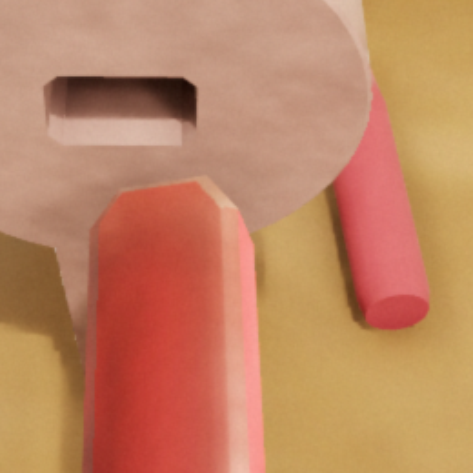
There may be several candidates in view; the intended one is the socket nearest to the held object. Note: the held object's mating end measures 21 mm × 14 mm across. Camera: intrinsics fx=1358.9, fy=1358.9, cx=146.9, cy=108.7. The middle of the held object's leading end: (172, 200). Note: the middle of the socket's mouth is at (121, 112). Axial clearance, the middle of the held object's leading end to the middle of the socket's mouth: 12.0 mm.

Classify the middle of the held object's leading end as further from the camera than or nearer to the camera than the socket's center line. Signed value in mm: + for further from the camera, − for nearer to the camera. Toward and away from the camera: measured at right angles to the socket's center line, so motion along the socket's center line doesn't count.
4.9
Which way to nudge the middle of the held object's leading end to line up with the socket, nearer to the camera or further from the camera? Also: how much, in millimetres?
nearer, 4.9 mm
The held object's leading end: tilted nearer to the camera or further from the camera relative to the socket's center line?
nearer
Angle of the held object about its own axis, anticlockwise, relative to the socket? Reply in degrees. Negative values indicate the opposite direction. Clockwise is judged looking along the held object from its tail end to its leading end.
15
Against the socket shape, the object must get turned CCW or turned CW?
CW
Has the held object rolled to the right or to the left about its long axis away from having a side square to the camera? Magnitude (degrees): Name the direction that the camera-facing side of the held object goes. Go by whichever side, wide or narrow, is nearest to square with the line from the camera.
left, 15°
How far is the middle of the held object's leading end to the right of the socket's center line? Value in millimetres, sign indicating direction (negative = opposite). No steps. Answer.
7.5
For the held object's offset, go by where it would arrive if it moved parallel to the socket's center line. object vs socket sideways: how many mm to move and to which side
7.5 mm, left
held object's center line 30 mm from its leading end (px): (172, 400)
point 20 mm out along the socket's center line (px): (116, 223)
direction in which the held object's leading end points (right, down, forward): [0.01, -0.81, 0.59]
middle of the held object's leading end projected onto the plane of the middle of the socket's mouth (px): (172, 135)
